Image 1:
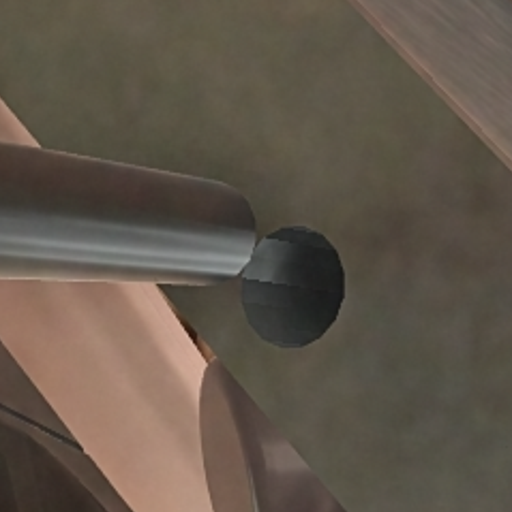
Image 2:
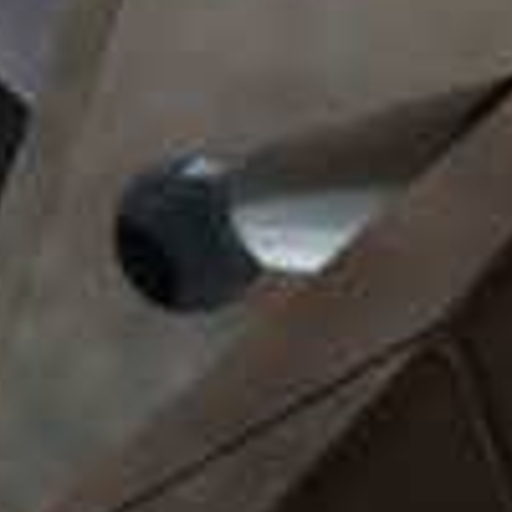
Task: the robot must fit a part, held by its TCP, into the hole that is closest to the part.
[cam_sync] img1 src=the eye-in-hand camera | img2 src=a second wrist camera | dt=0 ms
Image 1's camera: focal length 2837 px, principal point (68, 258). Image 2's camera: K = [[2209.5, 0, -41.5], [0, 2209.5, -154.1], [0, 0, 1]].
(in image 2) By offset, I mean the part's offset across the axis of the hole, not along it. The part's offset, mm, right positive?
3.4 mm
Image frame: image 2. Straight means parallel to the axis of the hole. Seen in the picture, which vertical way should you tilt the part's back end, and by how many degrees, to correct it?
Up, 8°
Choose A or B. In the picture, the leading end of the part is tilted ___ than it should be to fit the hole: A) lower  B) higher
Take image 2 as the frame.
B
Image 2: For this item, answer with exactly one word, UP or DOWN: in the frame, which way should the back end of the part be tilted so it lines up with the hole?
UP
